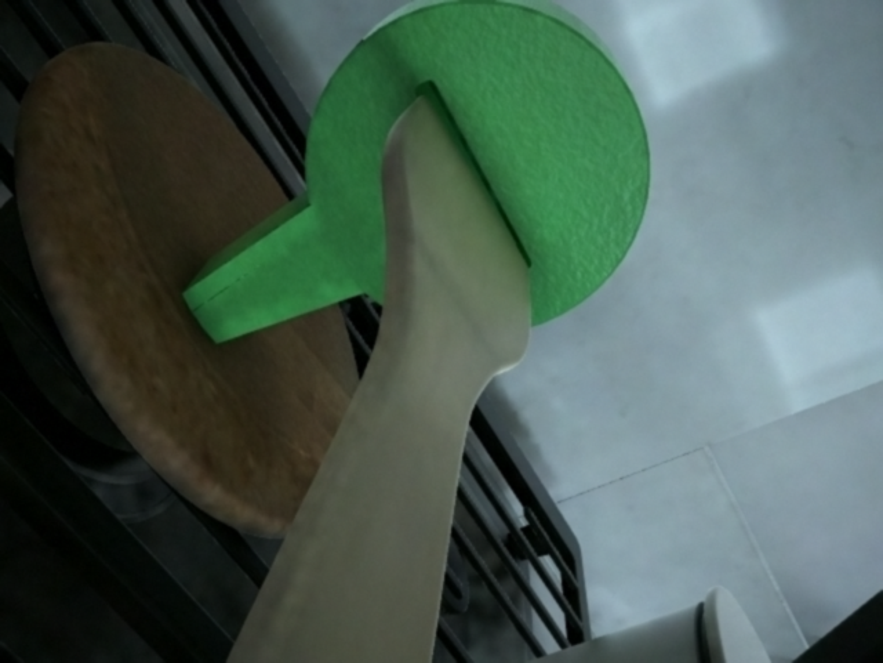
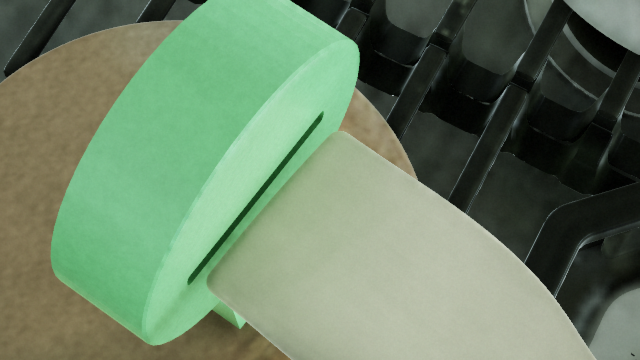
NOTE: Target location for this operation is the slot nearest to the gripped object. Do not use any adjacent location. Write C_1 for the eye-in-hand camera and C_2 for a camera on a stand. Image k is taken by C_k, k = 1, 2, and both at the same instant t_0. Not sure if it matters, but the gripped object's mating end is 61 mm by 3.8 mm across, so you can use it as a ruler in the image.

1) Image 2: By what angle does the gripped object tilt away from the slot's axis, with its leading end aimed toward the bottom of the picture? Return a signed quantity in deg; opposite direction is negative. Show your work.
Leading end at [268, 202]
50 mm back along its center line: [412, 310]
If it were straight, that would be at [418, 303]
The difference has a component of 8.8 px toward the bottom of the picture
At about 3.72 px/mm, that's 8.8 / 3.72 = 2.4 mm
Its rear end leans asin(2.4 / 50) = 3° that way, so its leading end points toward the top of the picture
Answer: -3
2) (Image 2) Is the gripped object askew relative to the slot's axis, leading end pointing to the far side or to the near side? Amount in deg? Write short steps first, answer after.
If it were straight, the gripped object would be seen about 77° from end-on
It's seen about 75° from end-on
Its rear end leans 77 - 75 = 2° to the near side, so its leading end points to the far side
Answer: Far side, 2°
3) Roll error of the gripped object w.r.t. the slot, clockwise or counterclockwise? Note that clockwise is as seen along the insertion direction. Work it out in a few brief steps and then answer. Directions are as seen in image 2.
Across its leading end, its midline runs from [204, 275] to [329, 131]
Matched to the slot, that would run from [204, 274] to [329, 133]
So it's rolled about 3° counterclockwise
Answer: Counterclockwise
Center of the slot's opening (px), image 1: [475, 180]
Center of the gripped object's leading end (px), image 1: [475, 184]
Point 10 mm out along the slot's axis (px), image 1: [473, 190]
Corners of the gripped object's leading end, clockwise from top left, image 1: [420, 104], [429, 98], [526, 260], [517, 265]
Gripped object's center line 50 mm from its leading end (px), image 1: [460, 235]
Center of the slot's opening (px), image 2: [257, 196]
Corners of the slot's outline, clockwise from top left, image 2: [324, 108], [323, 118], [187, 287], [186, 279]
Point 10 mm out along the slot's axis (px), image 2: [286, 215]
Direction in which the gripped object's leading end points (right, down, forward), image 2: [-0.78, -0.58, 0.23]
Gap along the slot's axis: 3.5 mm
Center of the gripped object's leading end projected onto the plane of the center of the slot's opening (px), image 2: [258, 195]
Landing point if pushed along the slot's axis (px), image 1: [475, 180]
